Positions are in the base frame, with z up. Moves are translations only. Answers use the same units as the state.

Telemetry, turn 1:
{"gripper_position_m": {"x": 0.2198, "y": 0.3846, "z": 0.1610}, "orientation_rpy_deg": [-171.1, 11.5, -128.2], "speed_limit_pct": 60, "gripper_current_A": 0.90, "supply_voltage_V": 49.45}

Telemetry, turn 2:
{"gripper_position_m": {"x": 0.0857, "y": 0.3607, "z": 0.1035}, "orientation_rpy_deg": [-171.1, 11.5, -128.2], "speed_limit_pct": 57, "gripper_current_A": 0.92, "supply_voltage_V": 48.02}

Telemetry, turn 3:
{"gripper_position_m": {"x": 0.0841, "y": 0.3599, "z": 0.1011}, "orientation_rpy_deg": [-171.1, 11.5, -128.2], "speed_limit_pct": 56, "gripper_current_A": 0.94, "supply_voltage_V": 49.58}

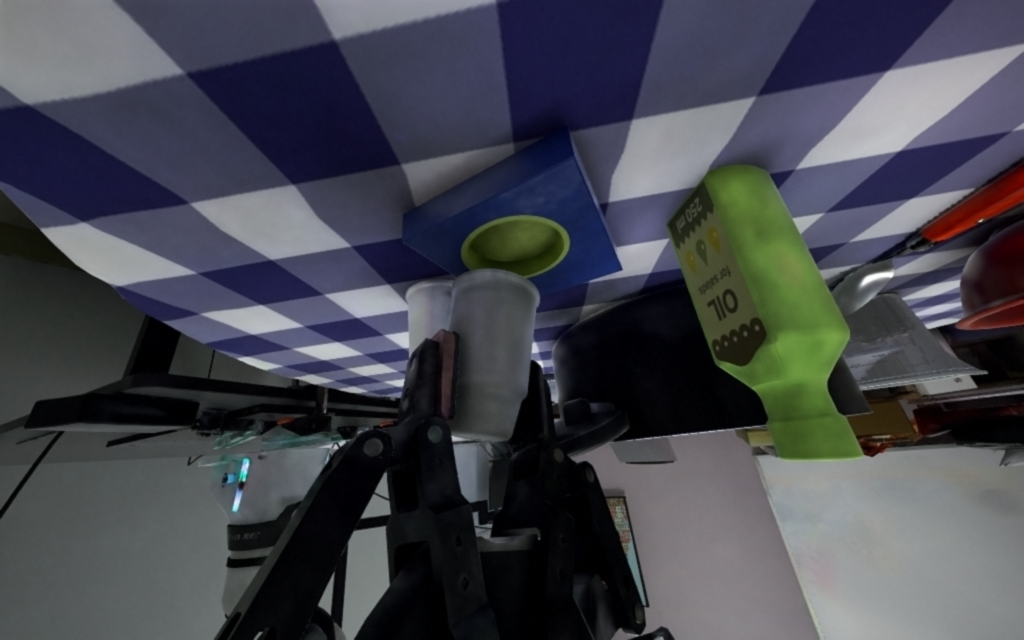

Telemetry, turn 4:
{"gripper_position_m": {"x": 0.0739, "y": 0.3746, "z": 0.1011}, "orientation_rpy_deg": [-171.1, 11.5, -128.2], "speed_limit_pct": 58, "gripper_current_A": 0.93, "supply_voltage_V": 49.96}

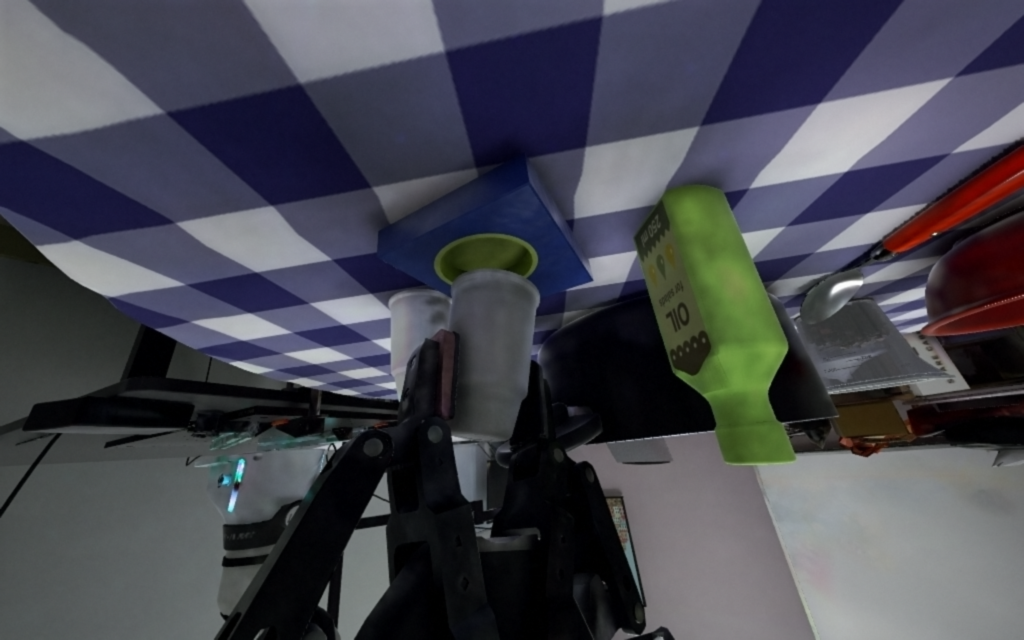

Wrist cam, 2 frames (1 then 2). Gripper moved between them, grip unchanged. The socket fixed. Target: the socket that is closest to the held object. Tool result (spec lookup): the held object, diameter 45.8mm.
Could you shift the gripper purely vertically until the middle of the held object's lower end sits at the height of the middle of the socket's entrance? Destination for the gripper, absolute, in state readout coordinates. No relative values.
{"x": 0.0739, "y": 0.3746, "z": 0.0869}
